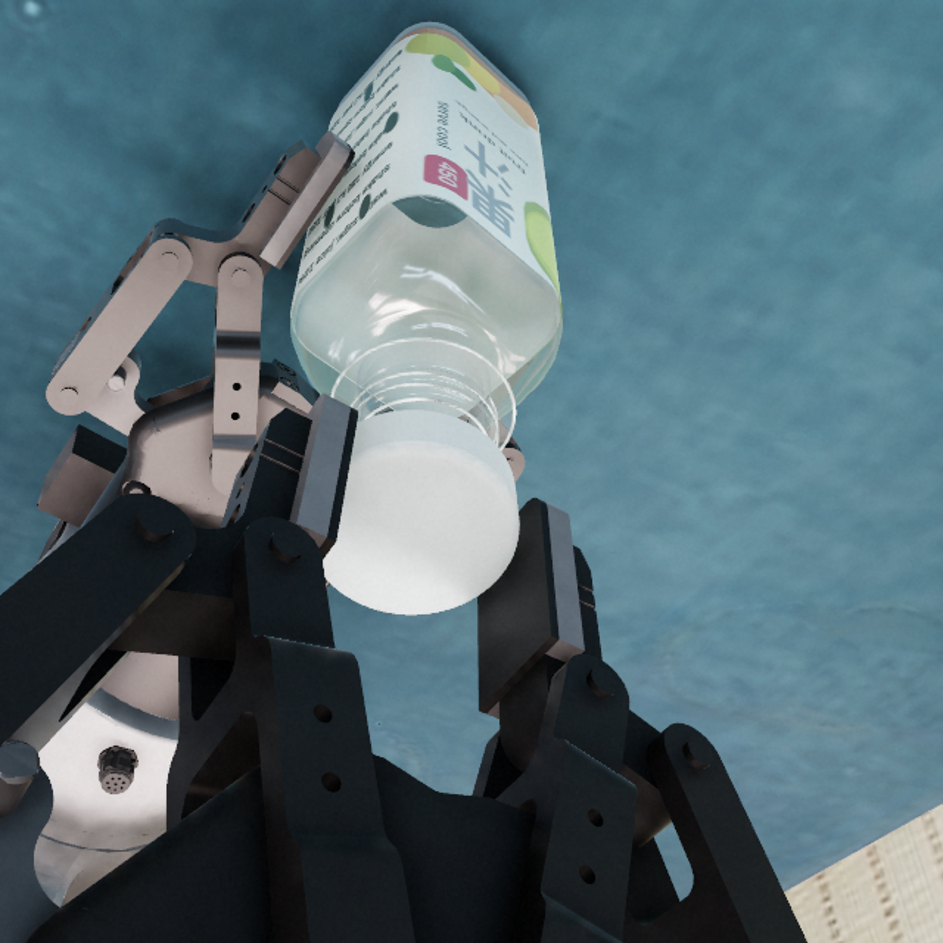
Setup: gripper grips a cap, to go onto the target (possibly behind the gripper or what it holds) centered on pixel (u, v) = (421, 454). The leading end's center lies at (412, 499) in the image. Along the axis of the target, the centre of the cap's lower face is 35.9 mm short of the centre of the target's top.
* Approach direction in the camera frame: [-0.01, -0.67, 0.74]
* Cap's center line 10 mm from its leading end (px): (413, 530)
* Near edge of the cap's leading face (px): (416, 409)
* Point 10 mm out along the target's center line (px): (419, 483)
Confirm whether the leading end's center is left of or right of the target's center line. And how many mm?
Left, 1.2 mm
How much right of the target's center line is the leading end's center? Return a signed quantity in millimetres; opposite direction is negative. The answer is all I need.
-1.2
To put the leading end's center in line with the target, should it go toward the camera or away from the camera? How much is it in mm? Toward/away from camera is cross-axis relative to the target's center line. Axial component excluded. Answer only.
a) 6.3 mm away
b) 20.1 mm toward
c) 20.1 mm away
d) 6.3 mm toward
c
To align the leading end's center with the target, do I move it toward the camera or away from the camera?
Away
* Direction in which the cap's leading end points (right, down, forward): [-0.06, -0.54, 0.84]
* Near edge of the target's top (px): (423, 397)
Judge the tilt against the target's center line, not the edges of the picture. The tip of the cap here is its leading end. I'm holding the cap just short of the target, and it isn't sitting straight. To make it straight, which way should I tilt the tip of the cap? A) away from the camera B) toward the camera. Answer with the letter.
B
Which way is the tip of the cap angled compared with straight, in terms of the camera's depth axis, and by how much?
Away from the camera, 10°
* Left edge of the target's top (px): (349, 450)
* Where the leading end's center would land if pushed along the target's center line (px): (418, 383)
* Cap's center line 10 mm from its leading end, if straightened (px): (410, 537)
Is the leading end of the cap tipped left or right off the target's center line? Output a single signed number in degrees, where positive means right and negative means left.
-2
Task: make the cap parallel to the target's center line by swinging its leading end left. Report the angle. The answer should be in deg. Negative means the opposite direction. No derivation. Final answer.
-2
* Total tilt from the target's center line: 10°
